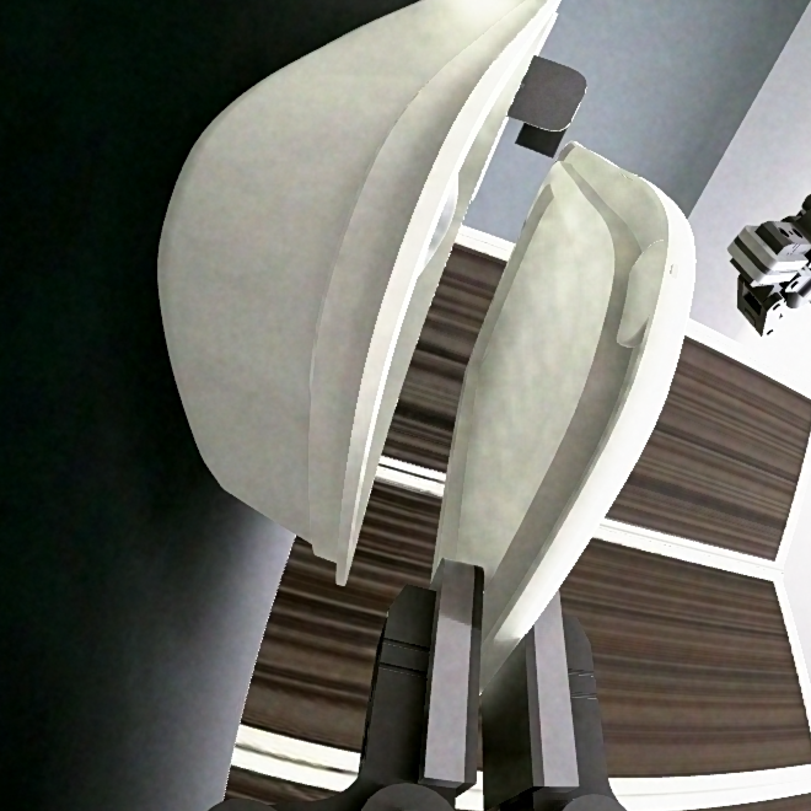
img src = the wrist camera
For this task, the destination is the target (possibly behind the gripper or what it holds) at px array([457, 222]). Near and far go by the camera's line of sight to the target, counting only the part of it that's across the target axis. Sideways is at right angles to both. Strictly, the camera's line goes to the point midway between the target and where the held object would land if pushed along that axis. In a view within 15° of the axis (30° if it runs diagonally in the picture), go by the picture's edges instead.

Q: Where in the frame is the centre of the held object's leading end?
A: (501, 338)
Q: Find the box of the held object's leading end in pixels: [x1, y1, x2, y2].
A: [423, 140, 610, 680]
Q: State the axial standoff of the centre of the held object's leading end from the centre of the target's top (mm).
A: 24.1
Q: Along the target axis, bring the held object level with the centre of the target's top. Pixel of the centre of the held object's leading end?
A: (424, 313)
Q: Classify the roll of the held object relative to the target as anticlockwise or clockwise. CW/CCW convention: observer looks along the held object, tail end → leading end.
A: clockwise
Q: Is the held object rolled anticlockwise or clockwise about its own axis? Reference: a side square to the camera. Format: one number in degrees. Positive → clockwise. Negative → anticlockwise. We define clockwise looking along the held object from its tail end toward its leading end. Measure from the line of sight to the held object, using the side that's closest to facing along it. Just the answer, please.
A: -24
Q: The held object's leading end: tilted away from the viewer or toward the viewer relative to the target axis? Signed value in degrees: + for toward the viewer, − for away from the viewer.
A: -1
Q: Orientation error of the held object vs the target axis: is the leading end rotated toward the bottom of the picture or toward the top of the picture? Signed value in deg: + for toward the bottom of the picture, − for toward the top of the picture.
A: 0
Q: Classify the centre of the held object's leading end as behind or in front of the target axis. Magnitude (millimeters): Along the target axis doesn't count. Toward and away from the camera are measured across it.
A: Can't tell exactly from this view: probably between 4.0 mm in front and 11.0 mm behind. A closer look or another angle would help.
